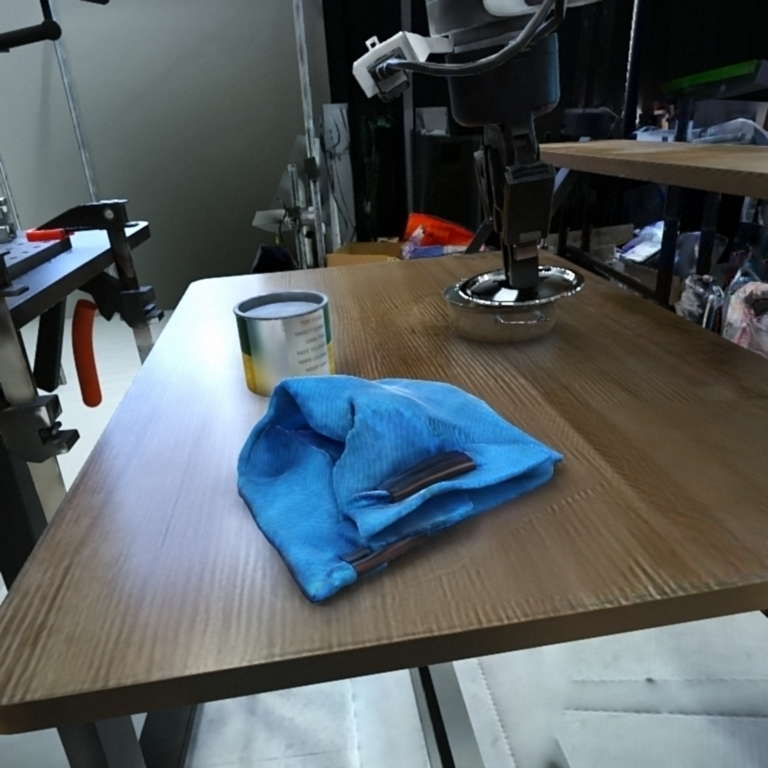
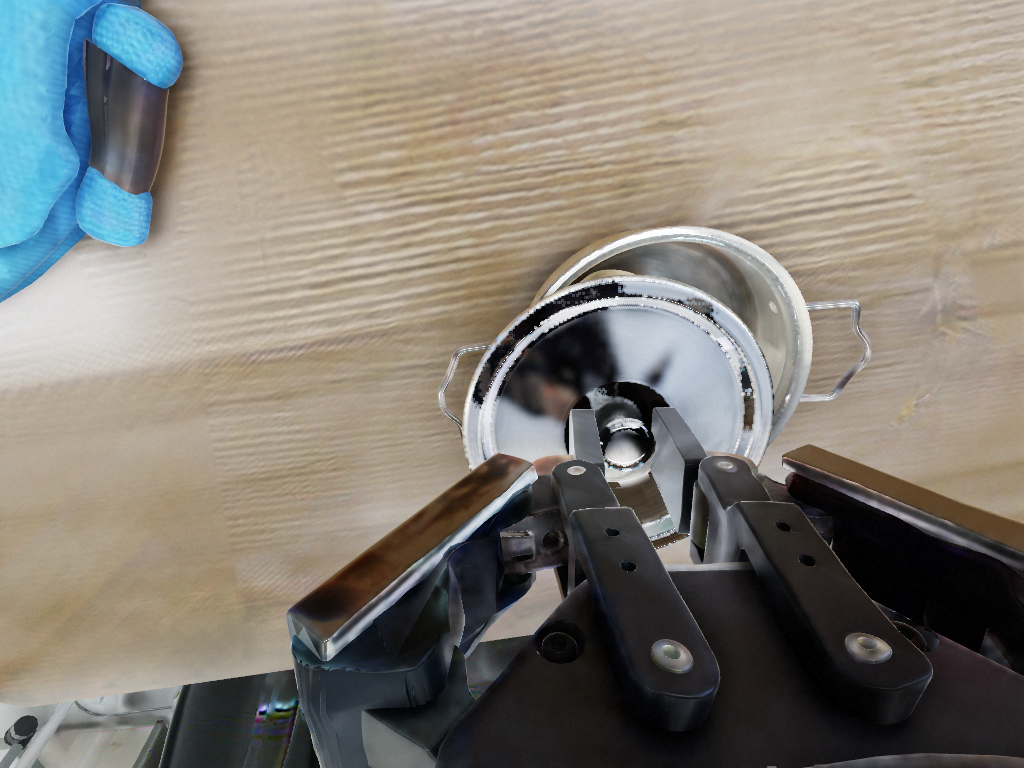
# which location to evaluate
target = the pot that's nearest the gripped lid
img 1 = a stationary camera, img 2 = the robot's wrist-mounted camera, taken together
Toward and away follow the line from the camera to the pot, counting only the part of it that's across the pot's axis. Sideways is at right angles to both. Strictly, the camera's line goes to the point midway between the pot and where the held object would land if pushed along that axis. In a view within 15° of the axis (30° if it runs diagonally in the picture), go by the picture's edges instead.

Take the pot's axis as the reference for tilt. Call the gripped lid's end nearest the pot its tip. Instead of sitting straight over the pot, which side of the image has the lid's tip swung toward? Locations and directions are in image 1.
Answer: Right

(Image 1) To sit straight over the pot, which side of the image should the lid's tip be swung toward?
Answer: Left

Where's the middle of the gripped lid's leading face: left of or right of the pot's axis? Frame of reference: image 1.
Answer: right

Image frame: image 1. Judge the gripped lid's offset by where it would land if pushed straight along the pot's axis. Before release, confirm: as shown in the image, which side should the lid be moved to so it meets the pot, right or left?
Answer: Left

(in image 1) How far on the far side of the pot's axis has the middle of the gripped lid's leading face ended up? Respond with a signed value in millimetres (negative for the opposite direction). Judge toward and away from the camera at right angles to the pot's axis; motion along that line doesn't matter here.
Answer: -12

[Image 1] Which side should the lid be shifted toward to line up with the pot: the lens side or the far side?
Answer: the far side

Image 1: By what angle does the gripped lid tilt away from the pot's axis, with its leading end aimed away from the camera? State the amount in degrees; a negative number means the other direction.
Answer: 3

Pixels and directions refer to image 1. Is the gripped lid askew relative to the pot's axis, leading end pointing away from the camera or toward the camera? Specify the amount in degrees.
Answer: away, 3 deg
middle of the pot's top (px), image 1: (501,291)
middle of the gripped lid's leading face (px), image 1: (520,287)
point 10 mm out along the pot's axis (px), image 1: (501,279)
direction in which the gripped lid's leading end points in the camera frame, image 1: [0.14, 0.90, 0.42]
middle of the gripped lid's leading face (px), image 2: (616,427)
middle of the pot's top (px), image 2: (660,382)
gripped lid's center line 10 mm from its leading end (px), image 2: (623,442)
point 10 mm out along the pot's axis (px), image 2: (670,397)
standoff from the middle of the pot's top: 6 mm
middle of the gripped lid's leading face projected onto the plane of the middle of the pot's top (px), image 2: (612,417)
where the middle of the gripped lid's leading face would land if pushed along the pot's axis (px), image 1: (520,294)
